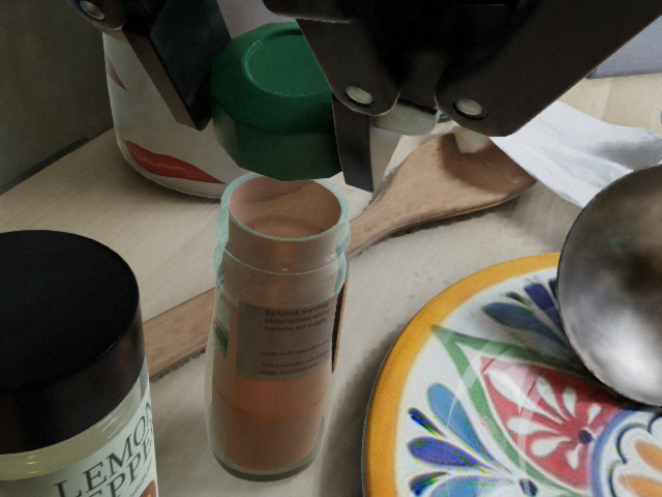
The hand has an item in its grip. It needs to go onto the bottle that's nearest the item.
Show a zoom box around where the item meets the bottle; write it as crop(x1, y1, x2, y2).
crop(160, 0, 490, 330)
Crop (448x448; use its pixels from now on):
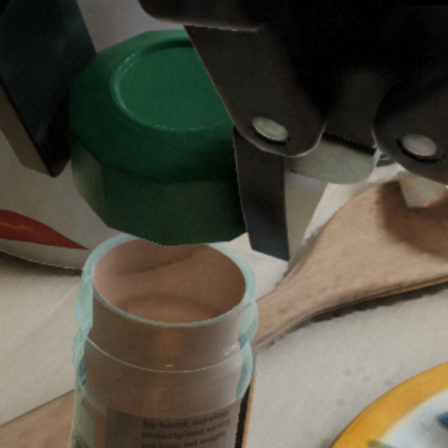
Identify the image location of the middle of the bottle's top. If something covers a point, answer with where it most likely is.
[170, 274]
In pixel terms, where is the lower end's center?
[187, 162]
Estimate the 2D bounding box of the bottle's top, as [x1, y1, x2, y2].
[82, 227, 257, 328]
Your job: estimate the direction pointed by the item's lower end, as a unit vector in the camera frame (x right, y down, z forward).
[-0.01, 0.59, 0.80]
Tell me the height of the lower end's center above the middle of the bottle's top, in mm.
26.5
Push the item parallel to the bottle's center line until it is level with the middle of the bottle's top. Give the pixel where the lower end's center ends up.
[175, 282]
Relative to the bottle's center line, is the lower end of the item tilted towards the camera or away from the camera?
Away
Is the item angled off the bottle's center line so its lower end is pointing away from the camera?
Yes
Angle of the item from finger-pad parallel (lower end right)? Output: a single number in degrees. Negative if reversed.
0
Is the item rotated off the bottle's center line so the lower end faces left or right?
Right
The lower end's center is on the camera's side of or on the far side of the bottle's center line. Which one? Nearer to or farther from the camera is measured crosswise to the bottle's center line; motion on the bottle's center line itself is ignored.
Camera's side
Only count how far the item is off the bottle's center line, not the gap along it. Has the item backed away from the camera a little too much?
No
